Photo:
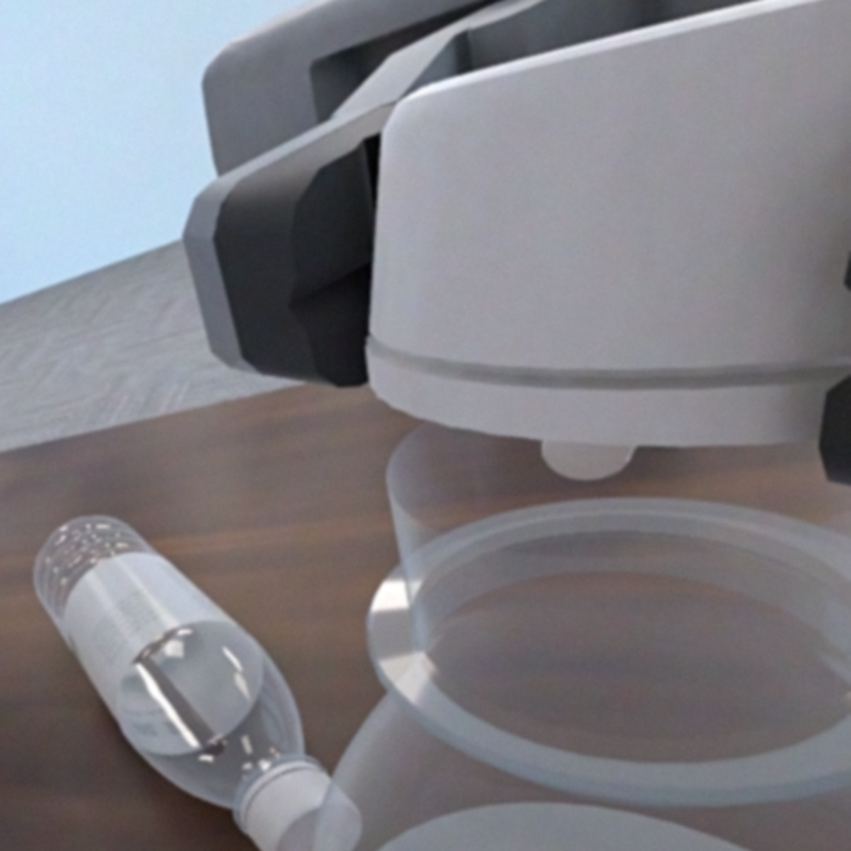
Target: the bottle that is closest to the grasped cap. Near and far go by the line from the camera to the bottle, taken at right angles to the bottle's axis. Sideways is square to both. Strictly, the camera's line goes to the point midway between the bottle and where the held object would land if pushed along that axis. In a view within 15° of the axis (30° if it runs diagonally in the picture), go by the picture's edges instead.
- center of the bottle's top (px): (608, 609)
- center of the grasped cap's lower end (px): (638, 363)
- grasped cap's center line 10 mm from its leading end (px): (672, 194)
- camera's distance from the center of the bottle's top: 7.3 cm
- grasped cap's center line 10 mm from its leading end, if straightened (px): (640, 206)
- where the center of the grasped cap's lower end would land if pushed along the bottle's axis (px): (636, 592)

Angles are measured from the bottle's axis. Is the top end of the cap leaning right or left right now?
Right

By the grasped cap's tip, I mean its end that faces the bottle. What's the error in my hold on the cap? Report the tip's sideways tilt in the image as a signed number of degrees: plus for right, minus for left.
-8°

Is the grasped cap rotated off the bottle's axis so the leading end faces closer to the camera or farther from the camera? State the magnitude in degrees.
10° closer

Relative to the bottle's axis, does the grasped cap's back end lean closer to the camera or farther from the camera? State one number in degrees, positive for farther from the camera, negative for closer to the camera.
10

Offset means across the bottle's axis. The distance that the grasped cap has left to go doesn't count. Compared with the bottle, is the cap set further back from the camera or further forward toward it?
Further back

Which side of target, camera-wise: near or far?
Far.
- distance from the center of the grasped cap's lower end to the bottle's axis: 2.7 mm
